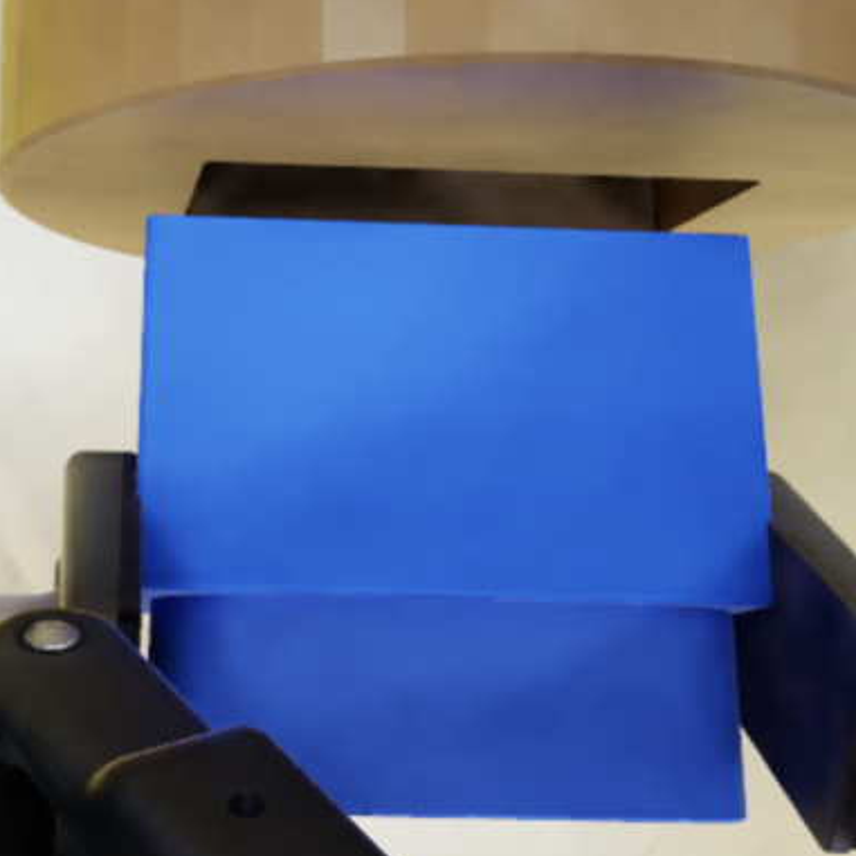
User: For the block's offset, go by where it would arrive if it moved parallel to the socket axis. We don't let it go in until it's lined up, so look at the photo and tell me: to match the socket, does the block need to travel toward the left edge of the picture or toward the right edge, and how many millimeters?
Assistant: Toward the right edge, 3.5 mm

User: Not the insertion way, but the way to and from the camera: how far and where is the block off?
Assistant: 11.9 mm too close to the camera

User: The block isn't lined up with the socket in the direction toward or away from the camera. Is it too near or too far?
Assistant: Too near

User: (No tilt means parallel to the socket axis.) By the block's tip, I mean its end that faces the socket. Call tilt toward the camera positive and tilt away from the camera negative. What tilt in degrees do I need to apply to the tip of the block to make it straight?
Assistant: +7°

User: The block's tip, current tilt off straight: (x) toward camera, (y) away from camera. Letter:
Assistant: y
